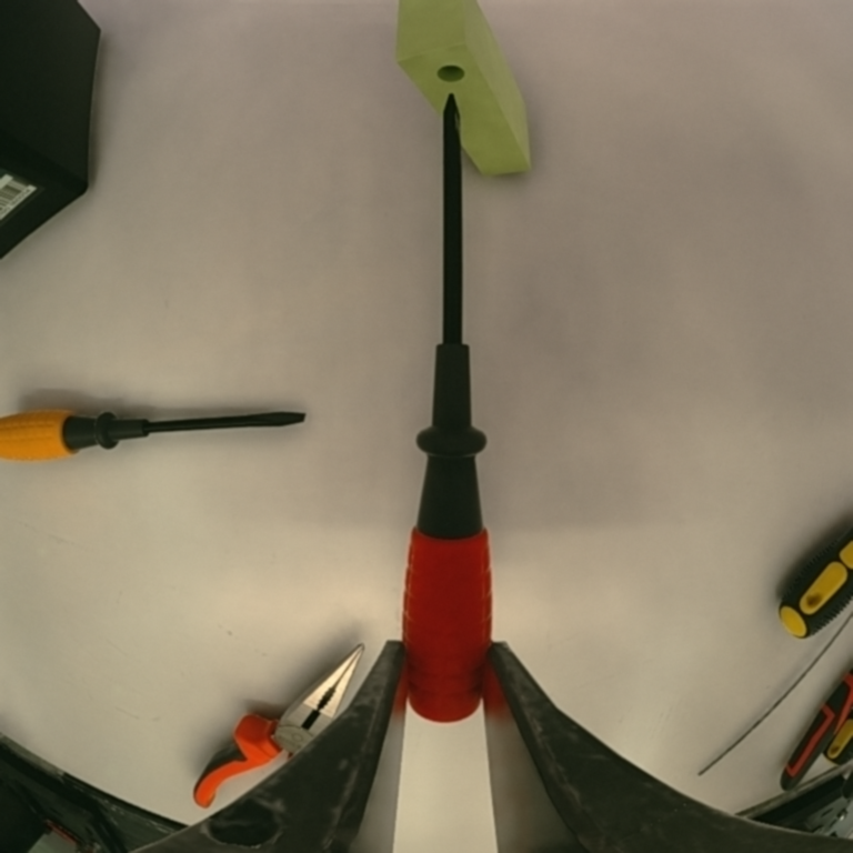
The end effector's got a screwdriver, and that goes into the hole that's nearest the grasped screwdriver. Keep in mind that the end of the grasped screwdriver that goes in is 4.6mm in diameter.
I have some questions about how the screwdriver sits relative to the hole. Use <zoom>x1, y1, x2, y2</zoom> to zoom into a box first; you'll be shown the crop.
<zoom>360, 30, 520, 190</zoom>
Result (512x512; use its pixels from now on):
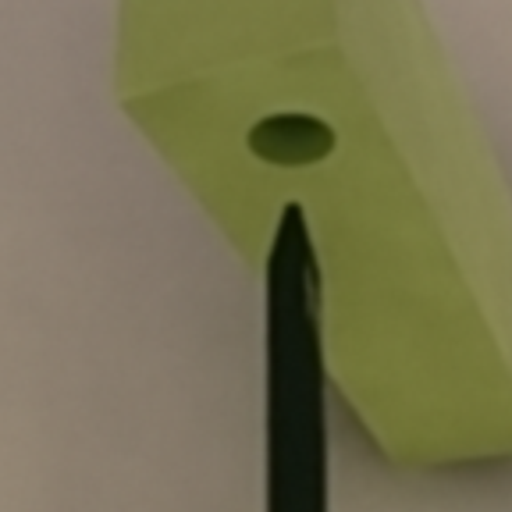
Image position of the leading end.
[293, 205]
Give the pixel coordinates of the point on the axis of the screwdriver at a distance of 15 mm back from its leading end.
[295, 356]
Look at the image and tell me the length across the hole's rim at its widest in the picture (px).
89
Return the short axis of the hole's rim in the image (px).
53
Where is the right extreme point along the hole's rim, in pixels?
[336, 140]
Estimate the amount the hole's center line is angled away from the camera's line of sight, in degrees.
49
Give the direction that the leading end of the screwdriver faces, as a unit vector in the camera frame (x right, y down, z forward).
[0.01, -0.99, -0.12]
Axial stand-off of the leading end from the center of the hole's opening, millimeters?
5.9 mm
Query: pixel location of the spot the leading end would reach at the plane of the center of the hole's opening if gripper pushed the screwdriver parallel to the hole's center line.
[292, 154]
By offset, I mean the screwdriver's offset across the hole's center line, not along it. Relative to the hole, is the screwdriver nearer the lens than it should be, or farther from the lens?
Farther
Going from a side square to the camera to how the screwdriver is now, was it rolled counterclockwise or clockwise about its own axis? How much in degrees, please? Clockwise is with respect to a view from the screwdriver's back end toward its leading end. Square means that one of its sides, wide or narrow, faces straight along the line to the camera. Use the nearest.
20° counterclockwise
